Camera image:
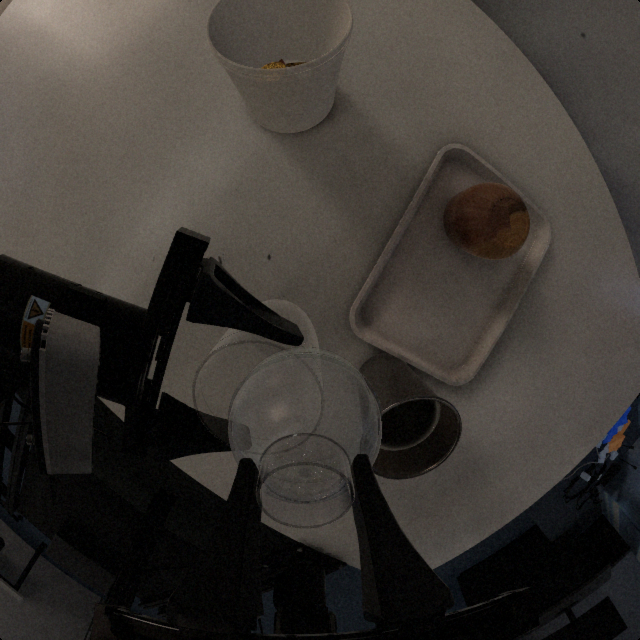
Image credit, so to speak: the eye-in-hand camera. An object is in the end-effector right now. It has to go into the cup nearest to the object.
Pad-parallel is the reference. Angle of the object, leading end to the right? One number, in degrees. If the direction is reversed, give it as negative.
0

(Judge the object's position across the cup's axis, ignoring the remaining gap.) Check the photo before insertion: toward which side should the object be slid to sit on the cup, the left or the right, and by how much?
The left, 30.5 mm

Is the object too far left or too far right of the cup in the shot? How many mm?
Right, 30.5 mm

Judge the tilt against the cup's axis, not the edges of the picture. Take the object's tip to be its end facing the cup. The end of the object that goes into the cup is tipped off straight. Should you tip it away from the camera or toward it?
toward
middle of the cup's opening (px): [256, 403]
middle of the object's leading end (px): [305, 410]
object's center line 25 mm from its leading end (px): [305, 432]
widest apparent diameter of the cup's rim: 129 px
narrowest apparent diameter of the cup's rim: 107 px
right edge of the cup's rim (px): [320, 413]
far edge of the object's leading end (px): [295, 461]
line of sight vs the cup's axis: 33°
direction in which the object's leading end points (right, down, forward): [-0.04, -0.21, 0.98]
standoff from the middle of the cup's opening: 6.7 mm
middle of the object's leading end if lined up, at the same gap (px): [254, 409]
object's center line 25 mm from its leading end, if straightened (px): [304, 434]
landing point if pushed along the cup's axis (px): [305, 404]
